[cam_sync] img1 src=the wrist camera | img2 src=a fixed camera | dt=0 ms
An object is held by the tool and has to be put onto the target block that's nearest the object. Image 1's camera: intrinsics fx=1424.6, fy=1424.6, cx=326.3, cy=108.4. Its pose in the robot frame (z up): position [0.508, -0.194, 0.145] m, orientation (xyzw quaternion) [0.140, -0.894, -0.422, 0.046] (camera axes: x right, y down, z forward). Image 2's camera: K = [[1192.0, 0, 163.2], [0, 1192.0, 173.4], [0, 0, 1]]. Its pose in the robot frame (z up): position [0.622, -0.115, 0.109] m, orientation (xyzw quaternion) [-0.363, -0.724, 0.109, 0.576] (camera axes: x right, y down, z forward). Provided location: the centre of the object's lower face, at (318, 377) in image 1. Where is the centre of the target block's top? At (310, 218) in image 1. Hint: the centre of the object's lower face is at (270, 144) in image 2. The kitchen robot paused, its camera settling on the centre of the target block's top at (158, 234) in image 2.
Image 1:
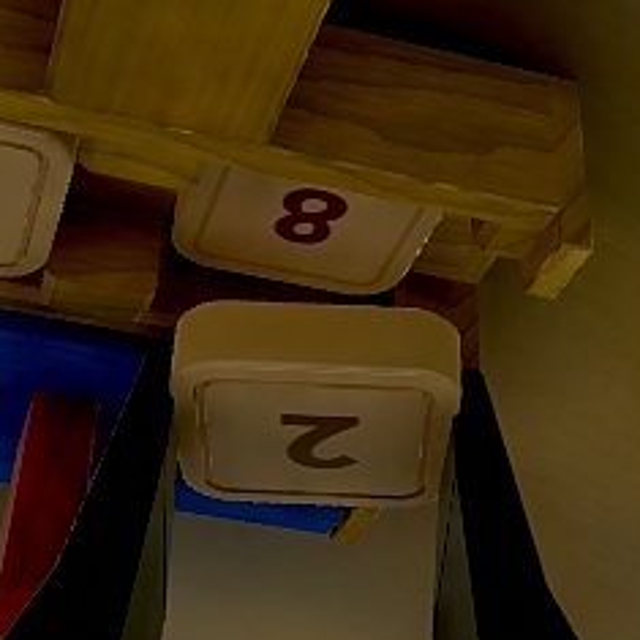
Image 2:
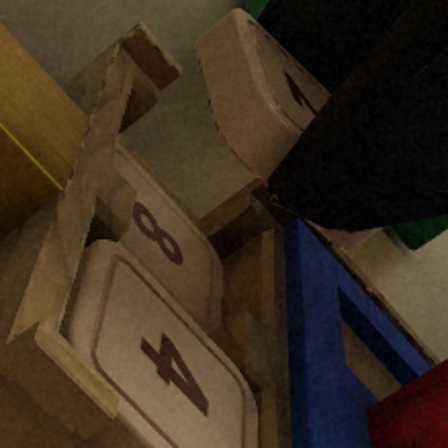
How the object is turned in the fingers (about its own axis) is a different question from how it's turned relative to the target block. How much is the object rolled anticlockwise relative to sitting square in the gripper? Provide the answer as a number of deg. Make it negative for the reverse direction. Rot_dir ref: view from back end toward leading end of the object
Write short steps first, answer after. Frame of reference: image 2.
Across its leading end, its midline runs from (202, 82) to (333, 201)
Square in the fingers, that would run from (201, 80) to (334, 203)
So it's rolled about 2° anticlockwise
Final answer: 2
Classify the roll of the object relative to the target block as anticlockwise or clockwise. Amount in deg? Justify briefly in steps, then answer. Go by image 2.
Across its leading end, its midline runs from (202, 82) to (333, 201)
Matched to the target block, that would run from (200, 68) to (337, 216)
So it's rolled about 16° anticlockwise
Final answer: 16° anticlockwise
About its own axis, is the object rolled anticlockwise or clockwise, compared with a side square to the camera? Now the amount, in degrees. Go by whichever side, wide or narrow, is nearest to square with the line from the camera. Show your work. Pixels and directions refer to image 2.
Across its leading end, its midline runs from (202, 82) to (333, 201)
Square to the camera, that would run from (205, 61) to (336, 227)
So it's rolled about 34° anticlockwise
Final answer: 34° anticlockwise
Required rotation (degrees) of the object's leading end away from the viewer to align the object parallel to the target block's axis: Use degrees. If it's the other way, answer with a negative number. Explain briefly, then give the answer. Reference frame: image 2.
If it were straight, the object would be seen about 77° from end-on
It's seen about 75° from end-on
Its back end leans 77 - 75 = 2° toward the viewer, so its leading end points away from the viewer
Final answer: -2
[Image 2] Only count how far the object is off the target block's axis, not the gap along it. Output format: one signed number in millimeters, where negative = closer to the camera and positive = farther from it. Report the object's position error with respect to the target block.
1.5
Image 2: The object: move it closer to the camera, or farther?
Closer
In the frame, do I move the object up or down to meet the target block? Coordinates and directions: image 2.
down
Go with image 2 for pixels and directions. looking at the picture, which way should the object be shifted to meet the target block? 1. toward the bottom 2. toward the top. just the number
1
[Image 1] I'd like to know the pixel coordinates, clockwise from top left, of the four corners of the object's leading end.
(173, 295), (464, 307), (444, 449), (191, 438)
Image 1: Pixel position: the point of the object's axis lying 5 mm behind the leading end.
(315, 420)
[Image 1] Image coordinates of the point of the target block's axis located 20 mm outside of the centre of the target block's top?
(301, 377)
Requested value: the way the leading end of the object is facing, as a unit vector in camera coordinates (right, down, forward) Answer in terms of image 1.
[0.04, -0.75, 0.66]
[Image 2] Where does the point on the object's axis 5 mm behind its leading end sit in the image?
(299, 121)
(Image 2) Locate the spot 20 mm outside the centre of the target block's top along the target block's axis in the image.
(272, 149)
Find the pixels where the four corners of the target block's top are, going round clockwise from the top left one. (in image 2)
(102, 122), (227, 257), (221, 359), (74, 205)
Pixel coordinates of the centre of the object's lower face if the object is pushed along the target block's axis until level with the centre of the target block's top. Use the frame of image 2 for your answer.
(158, 227)
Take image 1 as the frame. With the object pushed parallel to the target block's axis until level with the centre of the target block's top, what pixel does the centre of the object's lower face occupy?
(325, 220)
